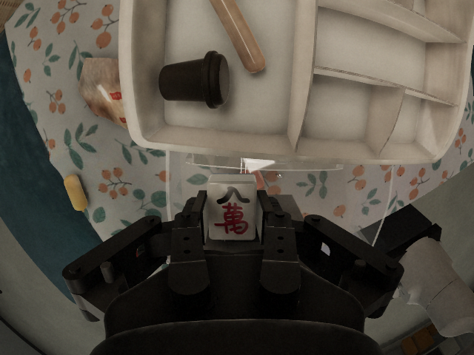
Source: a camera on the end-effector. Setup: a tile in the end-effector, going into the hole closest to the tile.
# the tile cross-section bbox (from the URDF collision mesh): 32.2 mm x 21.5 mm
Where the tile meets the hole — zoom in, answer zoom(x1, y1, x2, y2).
zoom(150, 160, 300, 310)
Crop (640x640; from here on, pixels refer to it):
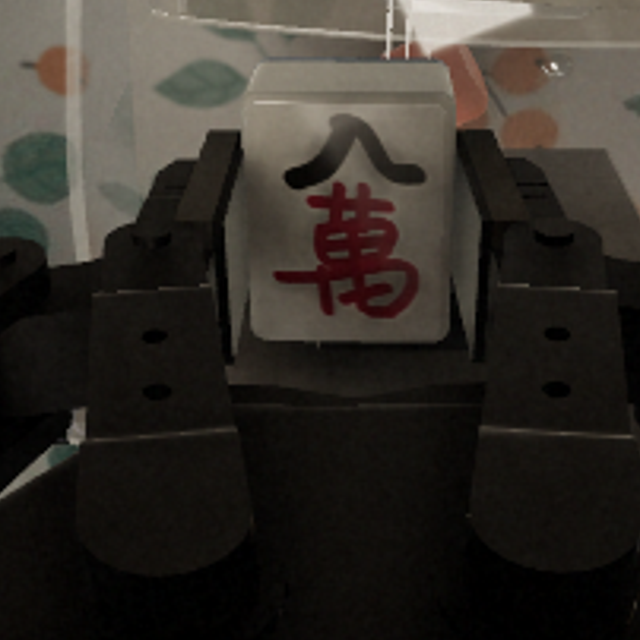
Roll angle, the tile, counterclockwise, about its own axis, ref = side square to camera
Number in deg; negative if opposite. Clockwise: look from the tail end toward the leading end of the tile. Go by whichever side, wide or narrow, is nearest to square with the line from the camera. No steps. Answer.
-2
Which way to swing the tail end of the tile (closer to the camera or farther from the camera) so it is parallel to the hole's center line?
closer
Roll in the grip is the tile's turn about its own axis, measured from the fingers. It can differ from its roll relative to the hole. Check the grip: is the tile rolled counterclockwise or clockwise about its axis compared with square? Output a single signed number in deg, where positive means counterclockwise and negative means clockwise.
-2
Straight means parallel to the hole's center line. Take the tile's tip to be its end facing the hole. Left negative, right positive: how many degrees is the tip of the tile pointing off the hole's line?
2°
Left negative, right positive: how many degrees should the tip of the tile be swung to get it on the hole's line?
-2°
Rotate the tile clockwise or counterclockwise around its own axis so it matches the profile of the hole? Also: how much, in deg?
counterclockwise, 2°
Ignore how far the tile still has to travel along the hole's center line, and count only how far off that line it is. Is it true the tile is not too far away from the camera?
Yes
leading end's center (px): (351, 312)
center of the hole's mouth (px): (416, 308)
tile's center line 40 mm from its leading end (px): (349, 91)
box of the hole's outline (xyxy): [317, 269, 523, 350]
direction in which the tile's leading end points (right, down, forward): [0.00, 0.96, 0.28]
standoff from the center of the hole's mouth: 3 mm
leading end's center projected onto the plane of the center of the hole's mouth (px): (351, 324)
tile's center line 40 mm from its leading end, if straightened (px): (356, 103)
